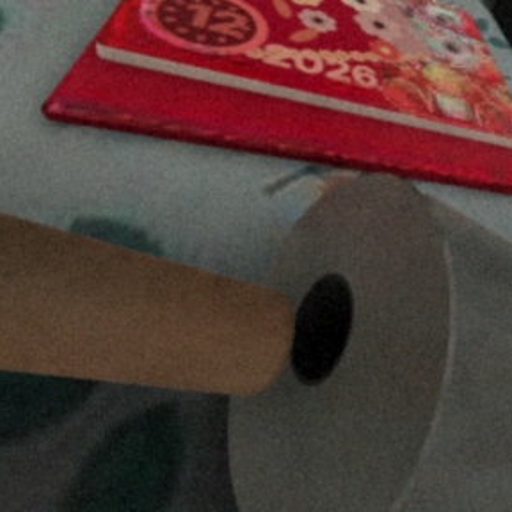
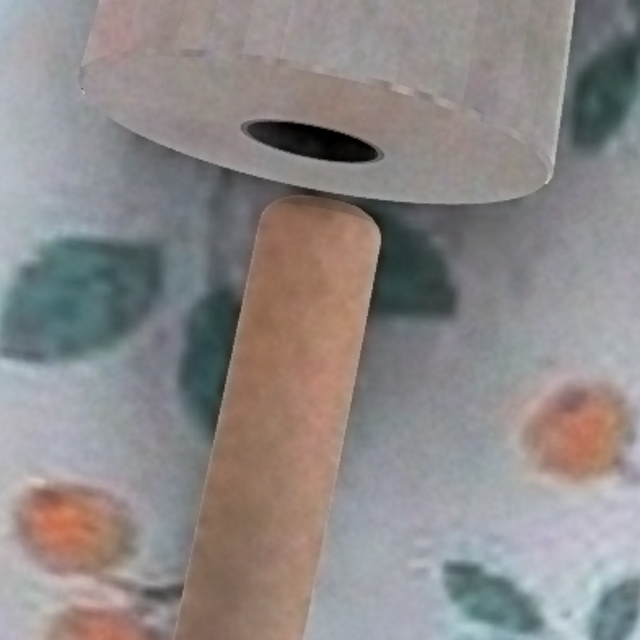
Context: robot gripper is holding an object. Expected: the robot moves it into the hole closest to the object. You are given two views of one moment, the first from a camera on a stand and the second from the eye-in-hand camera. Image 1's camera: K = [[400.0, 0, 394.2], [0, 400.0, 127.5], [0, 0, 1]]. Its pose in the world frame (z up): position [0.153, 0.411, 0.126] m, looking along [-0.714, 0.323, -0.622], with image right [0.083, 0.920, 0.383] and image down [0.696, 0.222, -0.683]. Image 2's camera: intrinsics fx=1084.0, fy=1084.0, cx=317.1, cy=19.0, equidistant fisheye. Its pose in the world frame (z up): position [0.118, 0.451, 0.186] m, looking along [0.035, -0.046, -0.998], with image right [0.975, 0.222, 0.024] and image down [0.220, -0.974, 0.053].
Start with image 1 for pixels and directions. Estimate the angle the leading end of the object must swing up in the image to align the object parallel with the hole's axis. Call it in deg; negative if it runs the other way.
0

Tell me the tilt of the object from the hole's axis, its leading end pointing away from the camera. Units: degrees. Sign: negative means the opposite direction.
0

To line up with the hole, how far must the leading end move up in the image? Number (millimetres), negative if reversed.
4.0

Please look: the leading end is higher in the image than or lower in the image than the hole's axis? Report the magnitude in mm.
lower, 4.0 mm

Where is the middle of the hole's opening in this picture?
(320, 325)

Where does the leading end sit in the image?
(281, 343)

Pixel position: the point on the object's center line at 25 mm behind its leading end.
(122, 312)

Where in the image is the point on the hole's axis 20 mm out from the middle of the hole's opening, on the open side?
(215, 299)

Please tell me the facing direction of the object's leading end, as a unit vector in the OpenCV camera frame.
[0.70, 0.46, 0.54]

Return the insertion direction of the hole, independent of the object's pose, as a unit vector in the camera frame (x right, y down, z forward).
[0.70, 0.47, 0.54]

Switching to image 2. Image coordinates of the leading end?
(326, 198)

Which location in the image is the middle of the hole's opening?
(312, 142)

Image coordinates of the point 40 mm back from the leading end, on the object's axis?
(265, 510)

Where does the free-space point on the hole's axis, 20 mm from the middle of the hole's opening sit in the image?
(279, 298)

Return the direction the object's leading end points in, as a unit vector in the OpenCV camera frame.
[0.19, -0.92, 0.34]

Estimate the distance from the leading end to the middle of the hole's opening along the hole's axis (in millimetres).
6.1 mm

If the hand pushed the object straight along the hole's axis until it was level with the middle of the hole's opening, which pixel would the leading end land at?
(335, 152)

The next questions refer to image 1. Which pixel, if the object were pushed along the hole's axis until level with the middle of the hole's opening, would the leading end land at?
(310, 349)

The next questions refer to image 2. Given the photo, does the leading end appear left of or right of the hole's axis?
right
